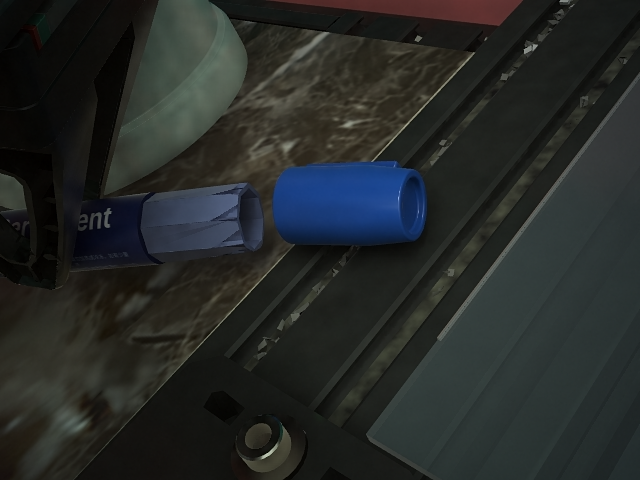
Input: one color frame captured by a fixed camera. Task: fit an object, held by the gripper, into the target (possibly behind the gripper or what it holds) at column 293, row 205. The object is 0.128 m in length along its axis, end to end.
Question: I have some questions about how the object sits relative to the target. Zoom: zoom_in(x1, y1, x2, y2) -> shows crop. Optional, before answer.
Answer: zoom_in(80, 50, 410, 380)
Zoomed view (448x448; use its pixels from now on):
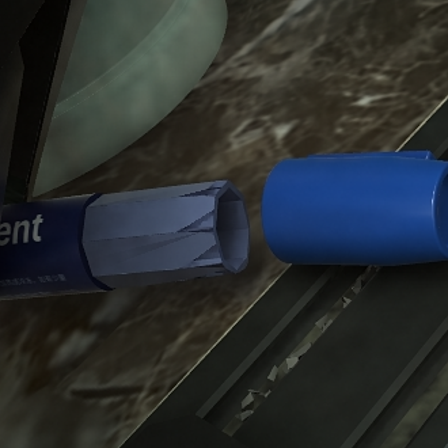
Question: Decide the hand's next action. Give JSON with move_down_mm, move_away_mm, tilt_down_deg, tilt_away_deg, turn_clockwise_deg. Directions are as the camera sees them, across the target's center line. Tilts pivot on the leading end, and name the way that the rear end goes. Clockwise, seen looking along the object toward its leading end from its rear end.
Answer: {"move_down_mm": -3.3, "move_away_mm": 11.3, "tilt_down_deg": -6, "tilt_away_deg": 12, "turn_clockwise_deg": 0}
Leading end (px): x=233, y=228
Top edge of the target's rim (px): x=289, y=162
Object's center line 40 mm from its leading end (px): x=53, y=247
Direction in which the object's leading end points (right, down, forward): [0.95, -0.09, -0.31]
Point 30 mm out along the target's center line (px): x=169, y=211
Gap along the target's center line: 5.5 mm
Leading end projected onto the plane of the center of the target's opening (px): x=257, y=228
